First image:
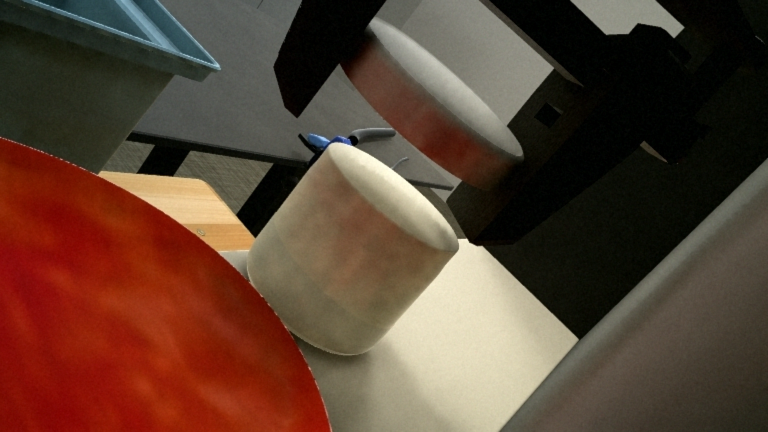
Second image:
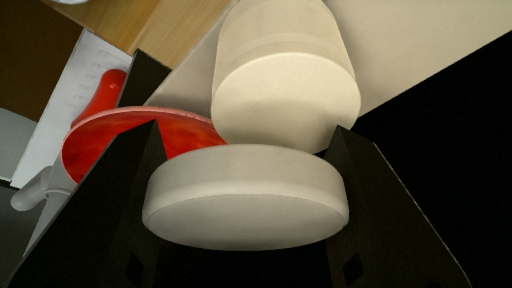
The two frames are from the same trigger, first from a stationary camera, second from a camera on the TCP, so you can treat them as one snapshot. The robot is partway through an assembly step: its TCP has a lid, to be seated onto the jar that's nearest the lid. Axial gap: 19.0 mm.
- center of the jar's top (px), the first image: (396, 194)
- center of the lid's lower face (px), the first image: (419, 116)
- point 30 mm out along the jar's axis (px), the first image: (479, 94)
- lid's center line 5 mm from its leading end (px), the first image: (435, 98)
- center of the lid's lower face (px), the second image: (246, 193)
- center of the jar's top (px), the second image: (284, 118)
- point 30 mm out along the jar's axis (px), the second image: (295, 227)
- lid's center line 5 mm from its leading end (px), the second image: (246, 213)
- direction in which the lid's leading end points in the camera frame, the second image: [-0.02, -0.84, 0.54]
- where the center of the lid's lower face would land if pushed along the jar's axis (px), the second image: (247, 133)
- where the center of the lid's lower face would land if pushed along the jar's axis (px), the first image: (366, 183)

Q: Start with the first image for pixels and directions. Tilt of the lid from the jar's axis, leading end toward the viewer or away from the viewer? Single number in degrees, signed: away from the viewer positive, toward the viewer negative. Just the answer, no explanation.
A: 5.2

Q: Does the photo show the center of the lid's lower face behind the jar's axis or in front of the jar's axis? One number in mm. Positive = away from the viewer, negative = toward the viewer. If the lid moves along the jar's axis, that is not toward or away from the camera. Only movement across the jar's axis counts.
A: -9.5

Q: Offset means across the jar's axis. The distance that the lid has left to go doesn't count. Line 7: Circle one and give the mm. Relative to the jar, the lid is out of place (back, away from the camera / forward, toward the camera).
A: Forward, toward the camera, 9.5 mm

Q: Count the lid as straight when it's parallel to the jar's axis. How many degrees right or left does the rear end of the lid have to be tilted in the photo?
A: 2.5° left.

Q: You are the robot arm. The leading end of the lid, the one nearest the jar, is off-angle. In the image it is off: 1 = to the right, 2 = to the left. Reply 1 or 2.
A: 2

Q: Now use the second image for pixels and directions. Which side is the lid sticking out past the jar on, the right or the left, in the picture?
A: left

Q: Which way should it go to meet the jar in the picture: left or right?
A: Right
